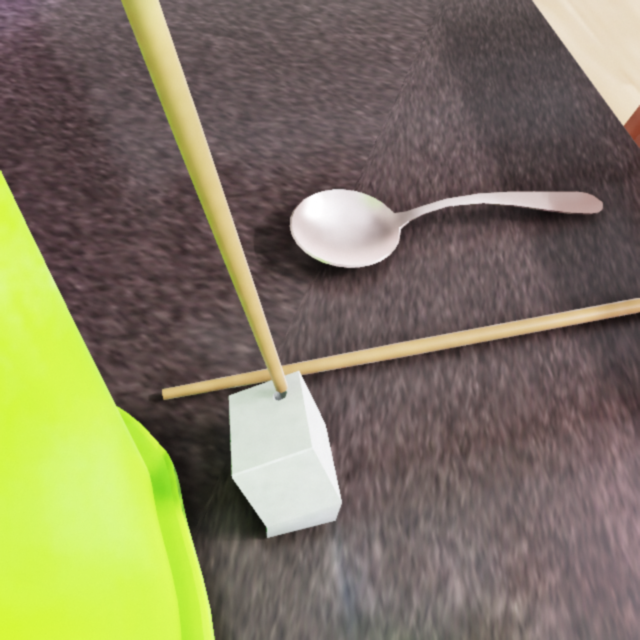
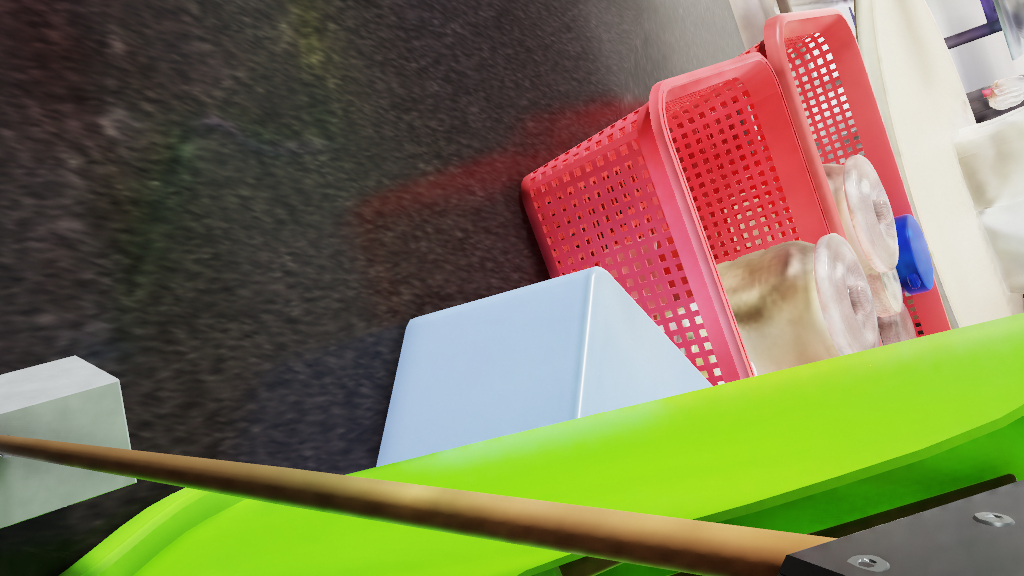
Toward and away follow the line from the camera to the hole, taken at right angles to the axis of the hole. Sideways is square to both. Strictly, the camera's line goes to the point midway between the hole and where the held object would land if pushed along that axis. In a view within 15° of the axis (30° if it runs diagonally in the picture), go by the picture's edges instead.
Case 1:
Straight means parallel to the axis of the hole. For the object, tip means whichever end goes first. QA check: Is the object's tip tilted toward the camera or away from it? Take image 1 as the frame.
The tip is tilted 13° away from the camera.
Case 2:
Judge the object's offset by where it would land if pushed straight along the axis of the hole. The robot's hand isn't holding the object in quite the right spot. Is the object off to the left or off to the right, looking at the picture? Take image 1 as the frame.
It's off to the right.
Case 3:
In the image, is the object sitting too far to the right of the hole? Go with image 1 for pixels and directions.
Yes
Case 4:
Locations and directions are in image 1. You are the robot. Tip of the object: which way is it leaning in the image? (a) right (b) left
b
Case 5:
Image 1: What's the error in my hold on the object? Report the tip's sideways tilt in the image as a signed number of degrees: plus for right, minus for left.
-5°
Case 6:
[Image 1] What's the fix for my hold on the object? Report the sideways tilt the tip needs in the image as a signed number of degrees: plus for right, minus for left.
5°
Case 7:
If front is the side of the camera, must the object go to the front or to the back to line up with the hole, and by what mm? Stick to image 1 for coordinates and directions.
To the front, 0.9 mm.
